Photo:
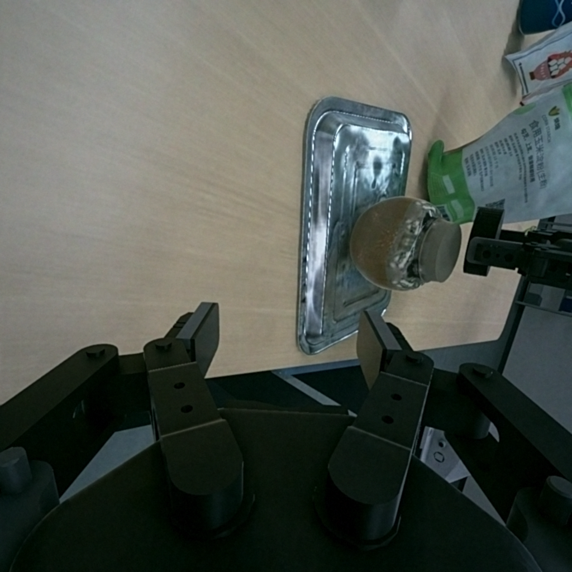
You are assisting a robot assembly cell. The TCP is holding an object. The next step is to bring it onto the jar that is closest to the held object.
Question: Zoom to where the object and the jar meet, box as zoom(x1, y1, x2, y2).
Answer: zoom(400, 170, 530, 300)
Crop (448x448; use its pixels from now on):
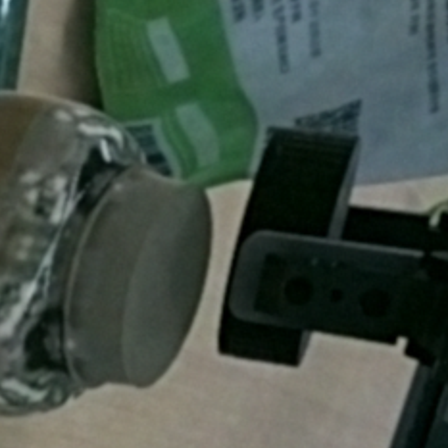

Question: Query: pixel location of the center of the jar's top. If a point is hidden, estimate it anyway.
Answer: (169, 287)

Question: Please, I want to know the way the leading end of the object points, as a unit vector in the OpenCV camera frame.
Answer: [-0.82, -0.23, 0.53]

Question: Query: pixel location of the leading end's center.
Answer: (249, 243)

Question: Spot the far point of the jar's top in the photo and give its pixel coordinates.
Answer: (204, 292)

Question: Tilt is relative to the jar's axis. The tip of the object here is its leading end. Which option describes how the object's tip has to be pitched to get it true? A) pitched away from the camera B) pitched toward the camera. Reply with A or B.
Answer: A

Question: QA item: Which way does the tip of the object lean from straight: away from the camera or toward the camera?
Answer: The tip leans 10° toward the camera.

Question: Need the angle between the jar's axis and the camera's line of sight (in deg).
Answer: 71

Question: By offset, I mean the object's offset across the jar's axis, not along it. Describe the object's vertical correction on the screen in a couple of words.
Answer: Move it down

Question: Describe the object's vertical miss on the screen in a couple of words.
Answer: Too far up

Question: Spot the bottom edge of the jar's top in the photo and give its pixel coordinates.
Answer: (142, 389)

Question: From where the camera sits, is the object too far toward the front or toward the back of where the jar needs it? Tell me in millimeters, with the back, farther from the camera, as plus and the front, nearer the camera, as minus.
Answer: +31 mm

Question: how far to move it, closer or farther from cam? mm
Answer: closer, 31 mm

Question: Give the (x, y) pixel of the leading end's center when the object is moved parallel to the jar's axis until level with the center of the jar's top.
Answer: (221, 238)

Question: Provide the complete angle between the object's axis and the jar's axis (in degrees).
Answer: 10
